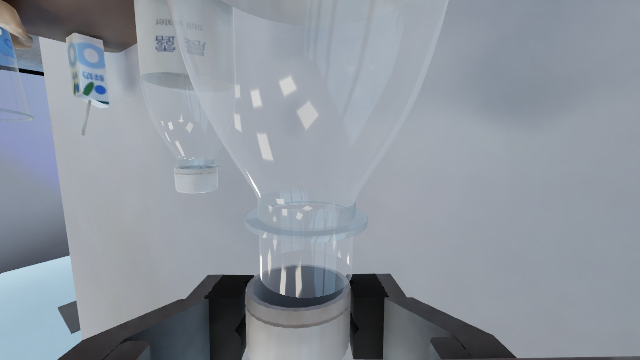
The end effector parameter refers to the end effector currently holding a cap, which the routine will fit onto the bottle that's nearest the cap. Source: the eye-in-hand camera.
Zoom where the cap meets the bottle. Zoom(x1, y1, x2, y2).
zoom(180, 140, 390, 350)
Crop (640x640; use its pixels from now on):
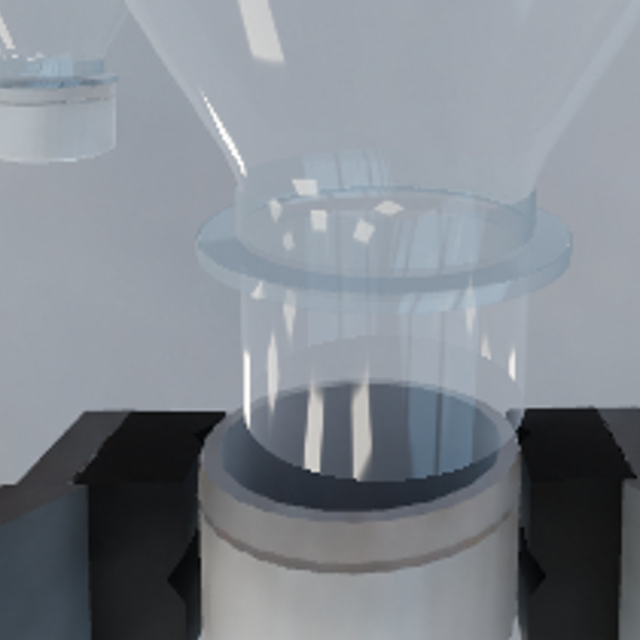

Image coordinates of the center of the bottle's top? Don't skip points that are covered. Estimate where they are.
x=387, y=247

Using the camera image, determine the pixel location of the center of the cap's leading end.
x=362, y=436

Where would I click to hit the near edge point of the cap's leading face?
x=359, y=524

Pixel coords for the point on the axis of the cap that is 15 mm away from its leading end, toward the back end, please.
x=361, y=584

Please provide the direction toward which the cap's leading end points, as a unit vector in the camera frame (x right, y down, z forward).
[0.01, -1.00, -0.03]

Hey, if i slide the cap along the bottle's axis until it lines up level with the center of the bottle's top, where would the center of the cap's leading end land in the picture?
x=364, y=236

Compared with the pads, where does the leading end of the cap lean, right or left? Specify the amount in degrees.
Right, 0.2°

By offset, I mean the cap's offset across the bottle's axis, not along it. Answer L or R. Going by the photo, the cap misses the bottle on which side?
L

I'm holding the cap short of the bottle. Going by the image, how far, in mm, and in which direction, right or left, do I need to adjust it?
2.1 mm, right

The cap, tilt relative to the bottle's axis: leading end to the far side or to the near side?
Far side

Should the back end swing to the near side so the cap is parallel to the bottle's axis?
No
